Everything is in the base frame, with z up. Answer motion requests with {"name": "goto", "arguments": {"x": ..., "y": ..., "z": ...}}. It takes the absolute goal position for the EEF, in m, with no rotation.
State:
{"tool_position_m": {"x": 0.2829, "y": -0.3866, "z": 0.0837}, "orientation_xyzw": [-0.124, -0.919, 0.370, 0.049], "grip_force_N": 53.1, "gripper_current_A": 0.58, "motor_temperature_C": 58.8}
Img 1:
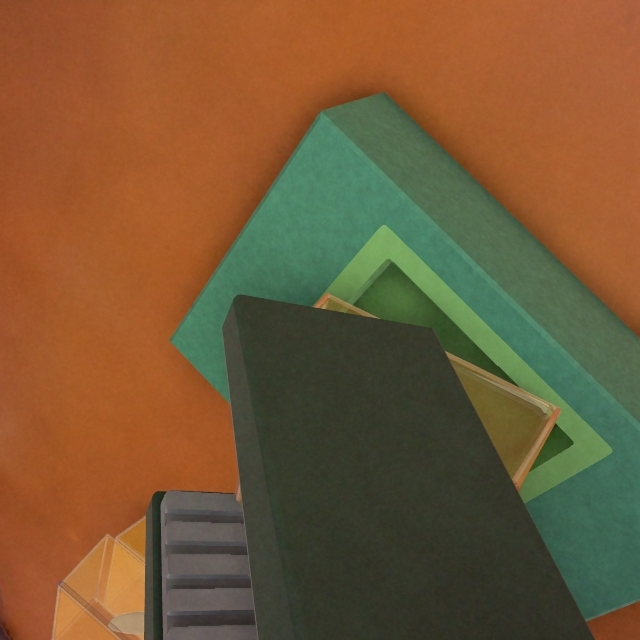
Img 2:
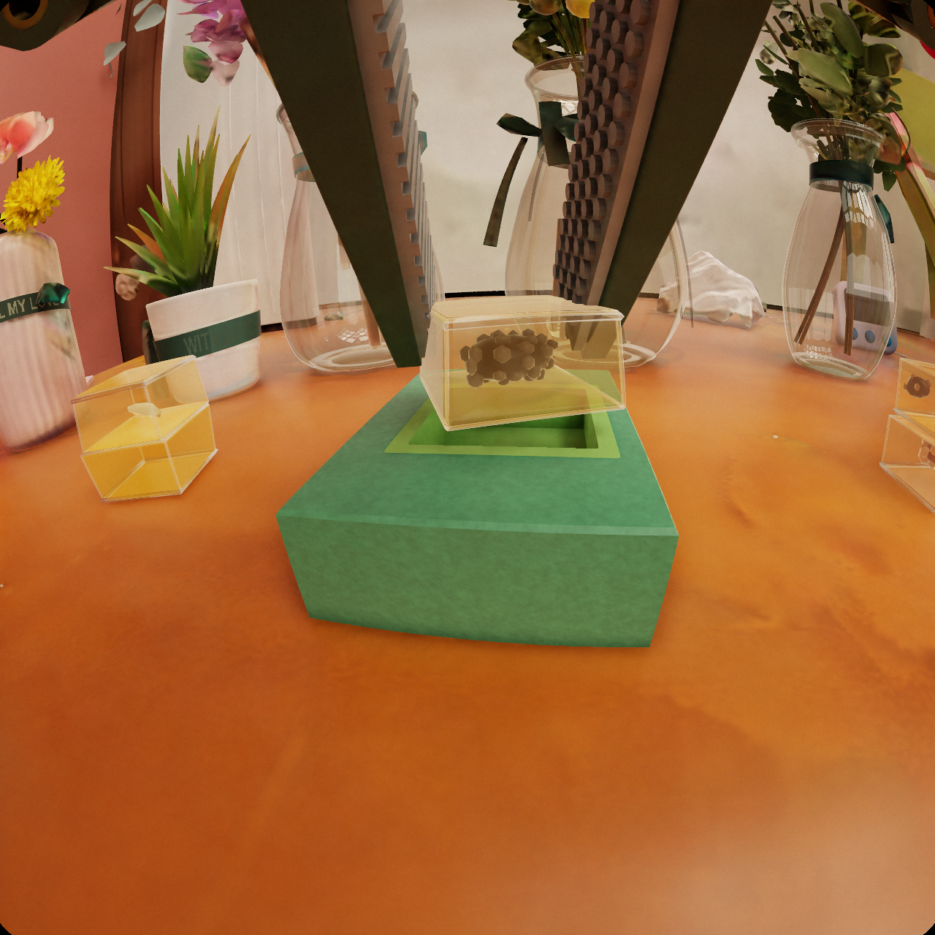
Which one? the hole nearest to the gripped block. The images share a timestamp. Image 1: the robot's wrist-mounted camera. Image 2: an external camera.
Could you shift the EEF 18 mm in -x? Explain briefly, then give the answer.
Now at {"x": 0.2829, "y": -0.3866, "z": 0.0837}
Move by {"x": -0.0180, "y": 0.0000, "z": 0.0000}
x: 0.2829 - 0.0180 = 0.2649
y: -0.3866 + 0.0000 = -0.3866
z: 0.0837 + 0.0000 = 0.0837
Answer: {"name": "goto", "arguments": {"x": 0.2649, "y": -0.3866, "z": 0.0837}}
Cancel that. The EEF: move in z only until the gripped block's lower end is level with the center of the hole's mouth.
{"name": "goto", "arguments": {"x": 0.2829, "y": -0.3866, "z": 0.0793}}
